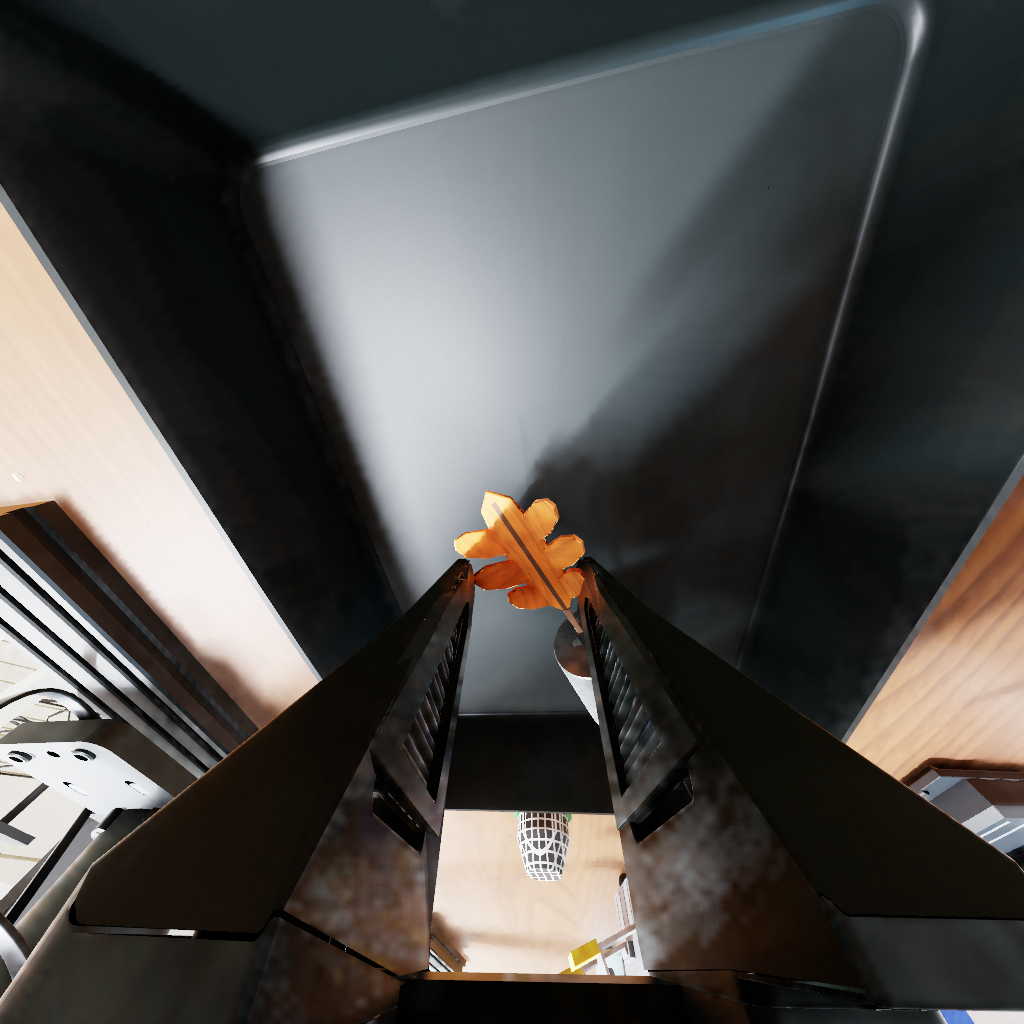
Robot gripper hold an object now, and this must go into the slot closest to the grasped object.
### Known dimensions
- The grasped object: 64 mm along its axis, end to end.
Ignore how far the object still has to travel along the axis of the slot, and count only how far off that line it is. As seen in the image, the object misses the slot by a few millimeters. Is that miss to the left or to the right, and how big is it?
To the left, 2.4 mm

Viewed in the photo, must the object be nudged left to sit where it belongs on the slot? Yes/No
No

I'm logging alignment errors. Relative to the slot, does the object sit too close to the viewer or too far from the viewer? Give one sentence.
It sits too far from the viewer.

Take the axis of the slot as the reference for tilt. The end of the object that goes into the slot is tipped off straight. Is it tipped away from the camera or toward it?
away

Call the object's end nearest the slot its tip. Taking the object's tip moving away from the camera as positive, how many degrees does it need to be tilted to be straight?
-2°

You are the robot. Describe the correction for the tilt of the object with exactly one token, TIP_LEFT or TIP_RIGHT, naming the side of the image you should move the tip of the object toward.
TIP_LEFT

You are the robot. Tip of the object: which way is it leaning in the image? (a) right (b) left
a
